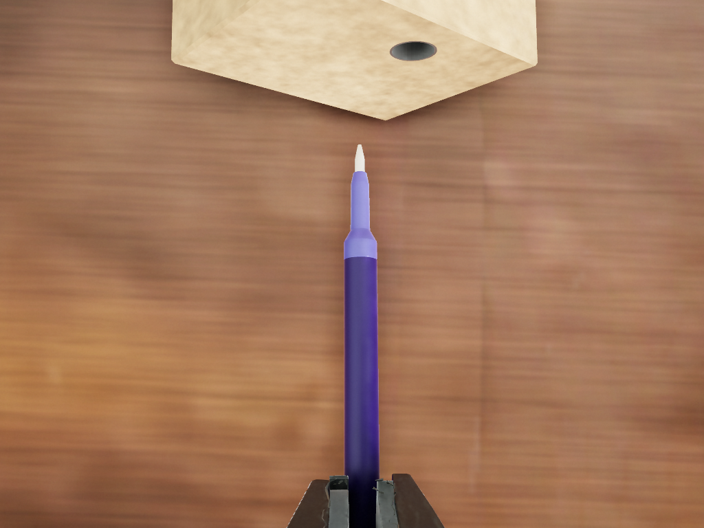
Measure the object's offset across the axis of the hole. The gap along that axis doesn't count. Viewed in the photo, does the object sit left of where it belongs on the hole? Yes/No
Yes
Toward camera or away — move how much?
1.3 mm toward the camera.
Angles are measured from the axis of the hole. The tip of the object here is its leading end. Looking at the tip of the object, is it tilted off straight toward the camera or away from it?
Away
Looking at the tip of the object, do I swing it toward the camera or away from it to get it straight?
Toward
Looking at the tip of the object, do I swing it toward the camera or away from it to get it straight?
Toward
